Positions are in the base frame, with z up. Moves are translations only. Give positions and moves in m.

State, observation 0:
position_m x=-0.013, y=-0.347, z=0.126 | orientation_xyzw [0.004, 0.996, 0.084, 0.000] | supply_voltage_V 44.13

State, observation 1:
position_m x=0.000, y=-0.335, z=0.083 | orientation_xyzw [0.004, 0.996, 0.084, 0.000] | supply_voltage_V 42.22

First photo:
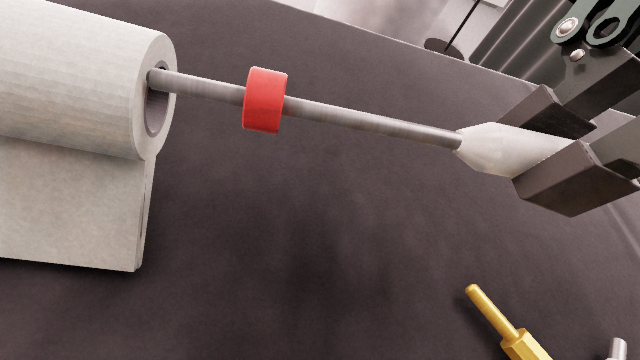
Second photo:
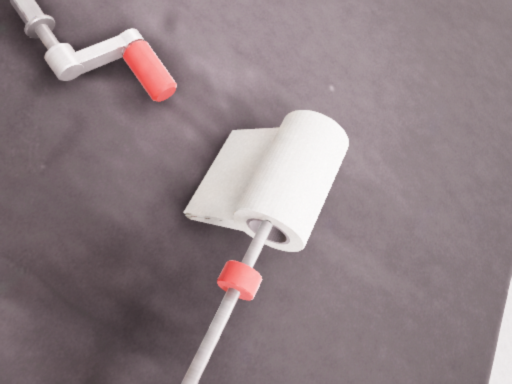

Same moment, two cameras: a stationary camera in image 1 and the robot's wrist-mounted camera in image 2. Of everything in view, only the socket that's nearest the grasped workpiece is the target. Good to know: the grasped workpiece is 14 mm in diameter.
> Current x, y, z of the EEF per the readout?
x=0.000, y=-0.335, z=0.083
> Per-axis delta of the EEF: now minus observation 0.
x=0.013, y=0.012, z=-0.043
